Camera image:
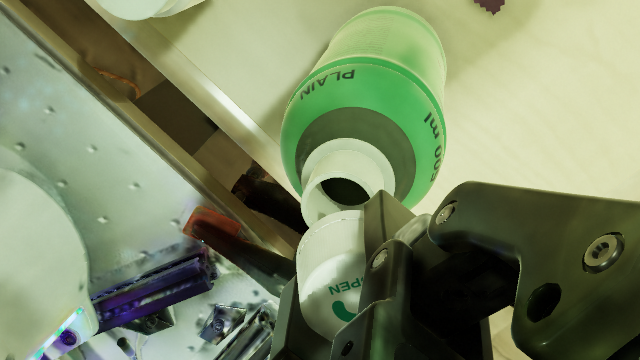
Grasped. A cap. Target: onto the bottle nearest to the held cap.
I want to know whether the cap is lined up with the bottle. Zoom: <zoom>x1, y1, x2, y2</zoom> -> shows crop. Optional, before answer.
<zoom>270, 130, 490, 350</zoom>
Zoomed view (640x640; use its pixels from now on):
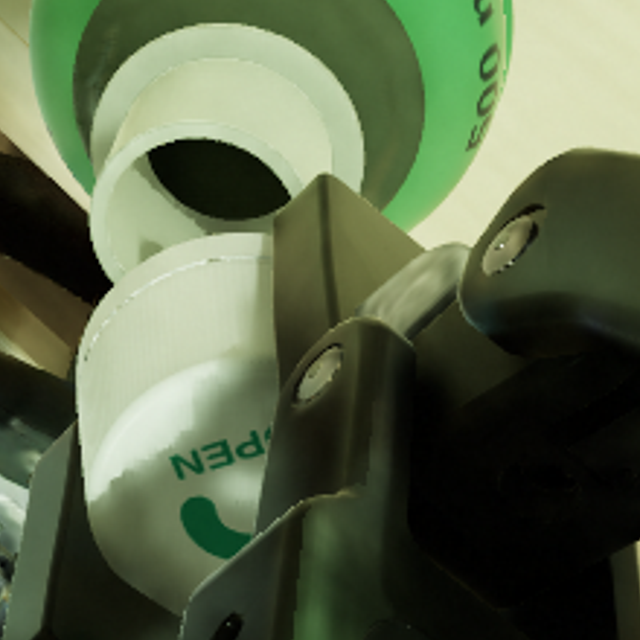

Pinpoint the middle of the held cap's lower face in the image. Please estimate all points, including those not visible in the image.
(235, 370)

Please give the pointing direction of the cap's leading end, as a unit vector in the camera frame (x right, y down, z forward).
[-0.05, -0.45, 0.89]

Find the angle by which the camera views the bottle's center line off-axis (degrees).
26.6°

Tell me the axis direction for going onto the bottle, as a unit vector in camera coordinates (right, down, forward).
[0.17, -0.39, 0.91]

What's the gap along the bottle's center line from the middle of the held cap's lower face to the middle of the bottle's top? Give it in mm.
27 mm

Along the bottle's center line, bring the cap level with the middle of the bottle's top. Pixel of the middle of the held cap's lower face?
(266, 248)

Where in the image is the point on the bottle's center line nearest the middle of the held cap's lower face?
(162, 346)

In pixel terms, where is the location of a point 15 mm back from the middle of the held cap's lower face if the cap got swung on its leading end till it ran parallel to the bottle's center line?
(215, 452)

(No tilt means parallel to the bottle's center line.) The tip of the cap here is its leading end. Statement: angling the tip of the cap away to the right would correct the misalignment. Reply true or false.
true

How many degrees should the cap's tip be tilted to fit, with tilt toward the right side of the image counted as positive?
12.7°

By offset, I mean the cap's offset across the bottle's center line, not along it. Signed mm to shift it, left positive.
7 mm

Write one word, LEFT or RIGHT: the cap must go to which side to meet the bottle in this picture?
LEFT

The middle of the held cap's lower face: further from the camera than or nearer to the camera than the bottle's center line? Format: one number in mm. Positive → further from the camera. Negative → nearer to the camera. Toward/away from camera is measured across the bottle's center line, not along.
0
